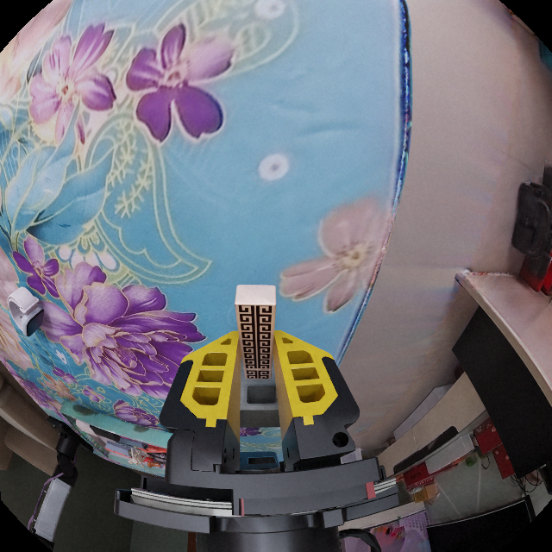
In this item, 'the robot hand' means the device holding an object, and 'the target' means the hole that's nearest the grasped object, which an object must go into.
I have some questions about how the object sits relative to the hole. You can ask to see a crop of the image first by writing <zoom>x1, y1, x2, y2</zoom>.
<zoom>180, 290, 330, 440</zoom>
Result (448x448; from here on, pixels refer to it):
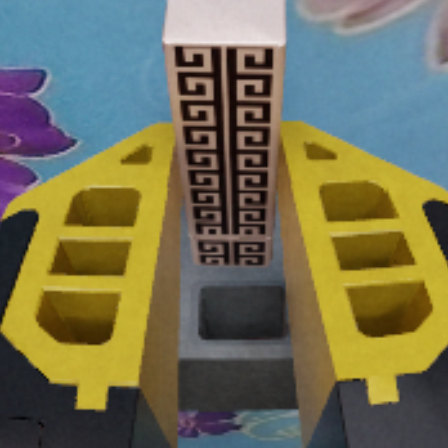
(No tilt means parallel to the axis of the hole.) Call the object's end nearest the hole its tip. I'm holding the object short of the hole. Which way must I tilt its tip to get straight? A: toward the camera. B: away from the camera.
A
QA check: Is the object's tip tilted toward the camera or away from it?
The tip is tilted 10° away from the camera.
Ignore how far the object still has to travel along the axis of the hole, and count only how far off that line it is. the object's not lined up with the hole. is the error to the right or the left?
to the left
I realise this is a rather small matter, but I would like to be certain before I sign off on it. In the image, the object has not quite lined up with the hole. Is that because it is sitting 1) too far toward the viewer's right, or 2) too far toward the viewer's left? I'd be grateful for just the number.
2
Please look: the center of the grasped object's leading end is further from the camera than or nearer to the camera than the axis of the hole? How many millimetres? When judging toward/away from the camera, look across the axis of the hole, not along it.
Further, 7 mm
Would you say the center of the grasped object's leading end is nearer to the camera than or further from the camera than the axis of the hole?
Further
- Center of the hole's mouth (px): (242, 312)
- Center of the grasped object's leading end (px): (231, 245)
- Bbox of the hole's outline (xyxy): [198, 285, 287, 340]
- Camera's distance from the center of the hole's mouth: 18.9 cm
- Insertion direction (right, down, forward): [-0.02, 0.84, 0.53]
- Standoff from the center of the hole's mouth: 20 mm
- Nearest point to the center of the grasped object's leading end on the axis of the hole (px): (240, 269)
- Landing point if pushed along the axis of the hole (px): (234, 288)
